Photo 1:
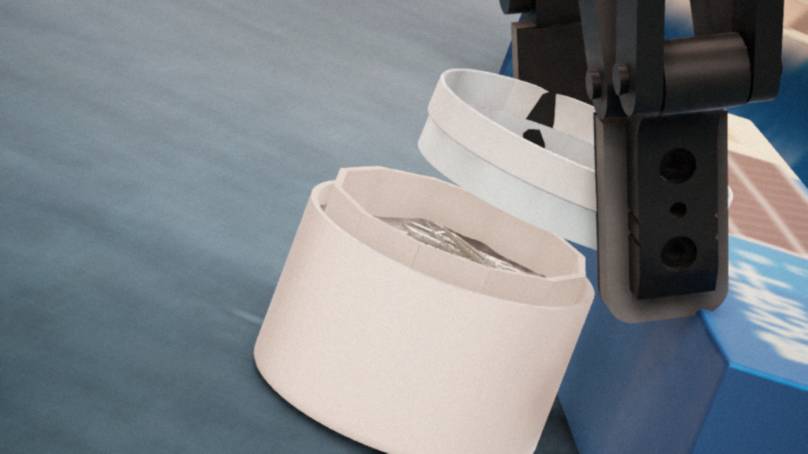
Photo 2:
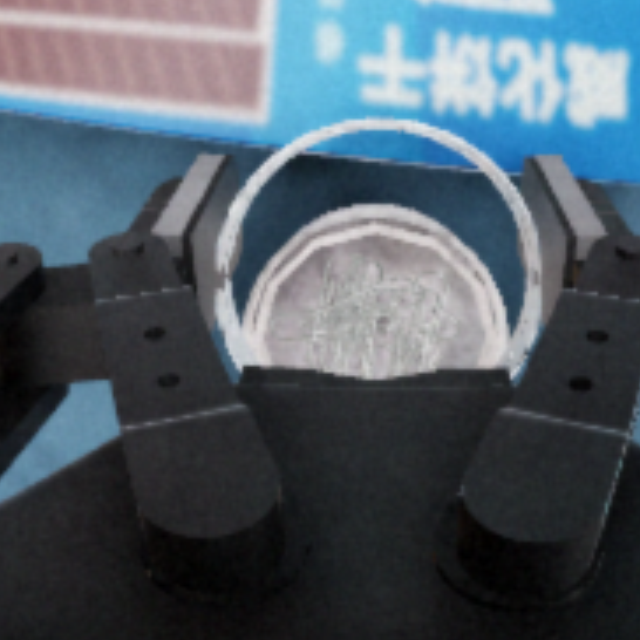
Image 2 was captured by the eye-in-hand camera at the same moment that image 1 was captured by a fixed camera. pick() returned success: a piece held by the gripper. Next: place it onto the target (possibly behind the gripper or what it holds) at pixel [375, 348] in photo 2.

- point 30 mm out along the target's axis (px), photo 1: (518,73)
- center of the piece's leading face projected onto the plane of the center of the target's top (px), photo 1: (541,245)

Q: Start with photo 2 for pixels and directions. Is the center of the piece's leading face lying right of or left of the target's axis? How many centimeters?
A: 0.07 cm right
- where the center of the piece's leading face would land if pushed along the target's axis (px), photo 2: (378,271)
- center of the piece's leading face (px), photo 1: (559,198)
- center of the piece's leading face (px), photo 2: (378,277)
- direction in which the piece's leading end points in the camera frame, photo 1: [-0.37, 0.89, 0.25]

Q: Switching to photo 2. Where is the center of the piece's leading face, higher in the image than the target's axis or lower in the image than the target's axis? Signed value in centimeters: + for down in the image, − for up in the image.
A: -1.62

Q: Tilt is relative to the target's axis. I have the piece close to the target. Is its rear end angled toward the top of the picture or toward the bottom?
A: Top
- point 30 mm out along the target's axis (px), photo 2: (375,387)
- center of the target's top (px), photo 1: (461,221)
